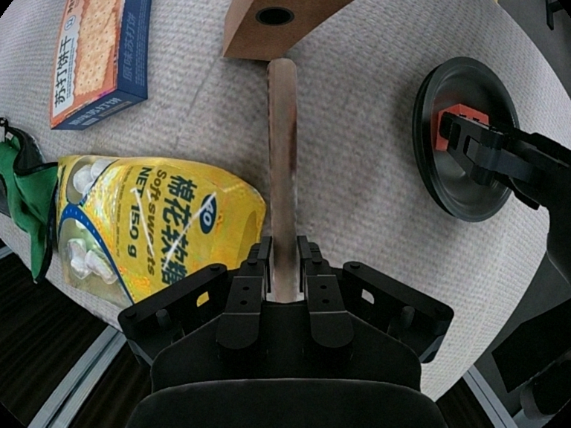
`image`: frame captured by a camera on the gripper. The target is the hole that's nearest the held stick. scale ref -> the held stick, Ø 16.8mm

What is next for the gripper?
Swing the held stick's rear end 7° to the near side, pivoting on its leading end. Move the held stick 3.6 mm left and 8.2 mm to the near side. Then push it straight in.
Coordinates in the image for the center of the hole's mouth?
(274, 16)
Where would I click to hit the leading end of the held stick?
(281, 60)
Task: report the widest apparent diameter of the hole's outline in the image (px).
31 px
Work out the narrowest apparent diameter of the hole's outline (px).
15 px
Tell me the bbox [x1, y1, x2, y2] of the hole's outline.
[259, 8, 290, 24]
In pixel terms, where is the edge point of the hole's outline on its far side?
(275, 24)
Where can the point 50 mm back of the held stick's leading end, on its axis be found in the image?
(282, 145)
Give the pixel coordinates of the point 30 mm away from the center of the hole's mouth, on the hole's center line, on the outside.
(274, 61)
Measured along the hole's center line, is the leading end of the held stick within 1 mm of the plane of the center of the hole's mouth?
No
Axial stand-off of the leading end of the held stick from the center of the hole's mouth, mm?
26.4 mm
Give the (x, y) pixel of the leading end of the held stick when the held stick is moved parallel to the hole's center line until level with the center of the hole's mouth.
(281, 23)
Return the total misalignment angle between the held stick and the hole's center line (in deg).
7°
